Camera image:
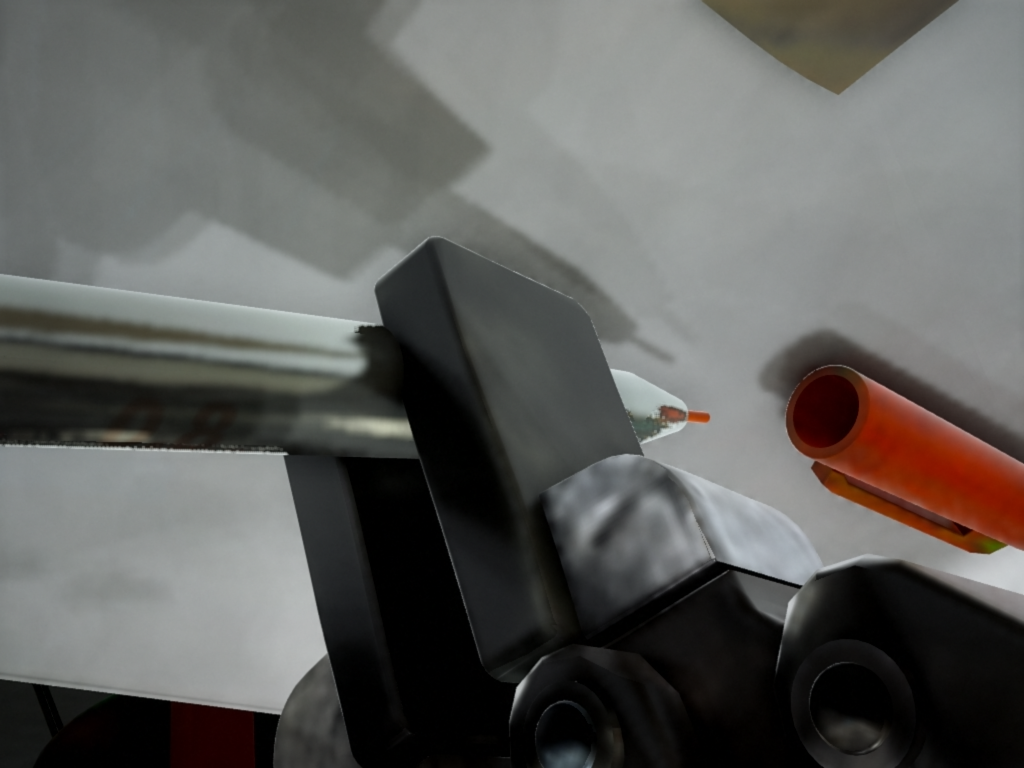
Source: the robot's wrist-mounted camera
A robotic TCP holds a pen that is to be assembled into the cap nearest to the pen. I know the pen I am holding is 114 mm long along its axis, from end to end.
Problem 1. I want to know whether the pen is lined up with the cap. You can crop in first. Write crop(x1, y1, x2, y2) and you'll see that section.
crop(594, 270, 1024, 700)
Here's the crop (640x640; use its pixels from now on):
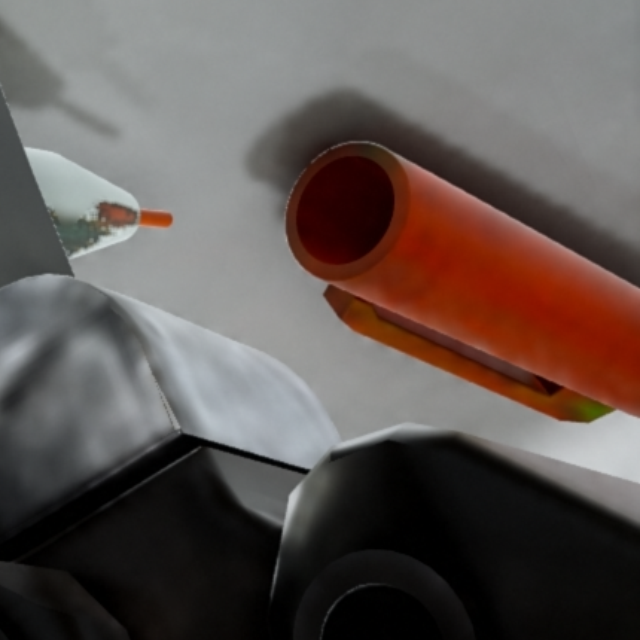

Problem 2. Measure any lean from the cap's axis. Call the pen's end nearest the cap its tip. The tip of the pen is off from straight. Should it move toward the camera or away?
toward

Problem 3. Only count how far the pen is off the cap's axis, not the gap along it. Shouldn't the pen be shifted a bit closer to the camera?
Yes

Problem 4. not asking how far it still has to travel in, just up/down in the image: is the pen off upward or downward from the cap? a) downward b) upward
a

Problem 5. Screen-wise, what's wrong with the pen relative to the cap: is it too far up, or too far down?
It's too far down on the screen.

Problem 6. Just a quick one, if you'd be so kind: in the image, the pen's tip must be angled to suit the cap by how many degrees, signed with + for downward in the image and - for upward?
+8°

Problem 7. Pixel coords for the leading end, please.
(165, 219)

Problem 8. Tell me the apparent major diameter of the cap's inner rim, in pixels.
114 px

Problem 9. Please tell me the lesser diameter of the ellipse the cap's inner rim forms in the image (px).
92 px

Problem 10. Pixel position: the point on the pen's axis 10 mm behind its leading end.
(105, 214)

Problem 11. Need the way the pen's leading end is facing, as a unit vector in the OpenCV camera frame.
[0.59, 0.06, 0.80]

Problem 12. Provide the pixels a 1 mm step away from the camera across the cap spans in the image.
9.7

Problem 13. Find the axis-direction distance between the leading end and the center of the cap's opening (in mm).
14.9 mm

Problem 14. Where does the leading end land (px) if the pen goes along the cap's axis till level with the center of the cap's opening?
(272, 266)

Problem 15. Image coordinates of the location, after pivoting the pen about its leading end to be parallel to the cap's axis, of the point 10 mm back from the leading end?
(85, 184)
